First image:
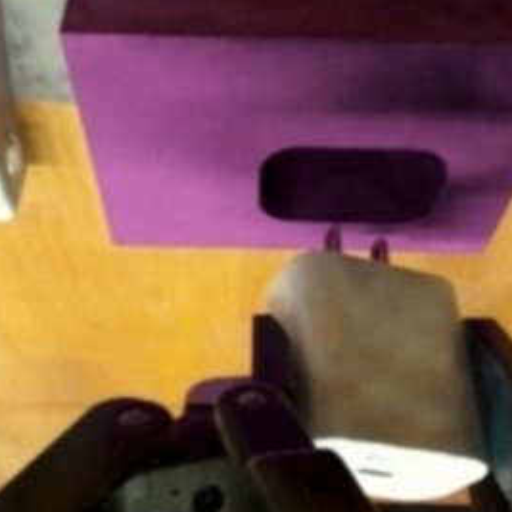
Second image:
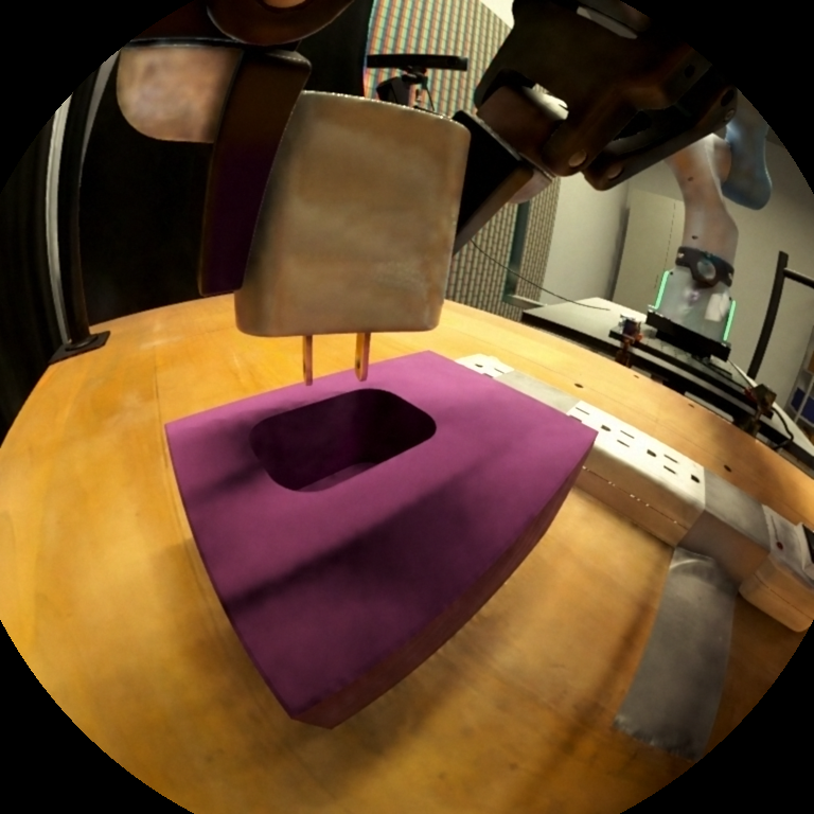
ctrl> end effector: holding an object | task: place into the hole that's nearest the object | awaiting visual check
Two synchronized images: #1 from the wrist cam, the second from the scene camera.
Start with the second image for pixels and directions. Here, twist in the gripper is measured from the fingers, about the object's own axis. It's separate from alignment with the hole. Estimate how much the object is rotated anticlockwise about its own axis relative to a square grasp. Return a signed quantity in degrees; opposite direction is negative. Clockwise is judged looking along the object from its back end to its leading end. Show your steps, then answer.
Across its leading end, its midline runs from [304, 383] to [363, 378]
Square in the fingers, that would run from [307, 387] to [358, 373]
So it's rolled about 20° clockwise
Answer: -20
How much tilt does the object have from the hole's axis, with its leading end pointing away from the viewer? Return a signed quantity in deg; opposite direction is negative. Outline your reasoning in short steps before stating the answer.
Leading end at [334, 380]
50 mm back along its center line: [352, 154]
If it were straight, that would be at [346, 156]
The difference has a component of 1.8 px toward the viewer
At about 1.17 px/mm, that's 1.8 / 1.17 = 1.5 mm
Its back end leans asin(1.5 / 50) = 2° that way, so its leading end points away from the viewer
Answer: 2
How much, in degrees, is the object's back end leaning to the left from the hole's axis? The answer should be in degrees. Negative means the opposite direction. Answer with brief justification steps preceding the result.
Leading end at [334, 380]
50 mm back along its center line: [352, 154]
If it were straight, that would be at [346, 156]
The difference has a component of 6.2 px to the right
At about 5.1 px/mm, that's 6.2 / 5.1 = 1.2 mm
Its back end leans asin(1.2 / 50) = 1° that way, so its leading end points to the left
Answer: -1
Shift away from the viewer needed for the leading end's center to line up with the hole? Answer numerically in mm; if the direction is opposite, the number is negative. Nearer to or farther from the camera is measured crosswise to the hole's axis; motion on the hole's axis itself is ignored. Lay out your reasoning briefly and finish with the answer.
The second image: leading end at [334, 380], hole at [344, 428]
The first image: leading end at [355, 235], hole at [349, 188]
Let g be the gap along the axis, d the offset away from the second image's camera, and s the offset to the right in the second image
s ≈ -2.4 mm
In the second image it looks 11.2 mm out along the axis: 0.83 g + 0.56 d + 0.01 s = 11.2
In the first image it looks 0.3 mm across the axis (right is positive): -0.68 d - 0.73 s = 0.3
Solving: g = 12.1 mm, d = 2.1 mm
Answer: -2.1
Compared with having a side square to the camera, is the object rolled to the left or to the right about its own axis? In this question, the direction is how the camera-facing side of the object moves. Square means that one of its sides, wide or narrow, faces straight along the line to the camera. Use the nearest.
right
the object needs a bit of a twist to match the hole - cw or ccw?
ccw
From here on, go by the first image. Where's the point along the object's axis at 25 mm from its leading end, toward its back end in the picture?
[362, 326]
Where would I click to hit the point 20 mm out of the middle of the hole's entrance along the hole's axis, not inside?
[355, 256]
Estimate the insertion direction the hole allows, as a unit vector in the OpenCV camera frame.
[0.01, -0.83, 0.56]
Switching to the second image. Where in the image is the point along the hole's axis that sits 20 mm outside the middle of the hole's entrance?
[345, 352]
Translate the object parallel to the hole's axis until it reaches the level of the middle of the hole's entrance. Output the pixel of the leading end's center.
[335, 423]
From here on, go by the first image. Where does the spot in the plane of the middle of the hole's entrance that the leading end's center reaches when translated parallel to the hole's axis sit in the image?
[351, 195]
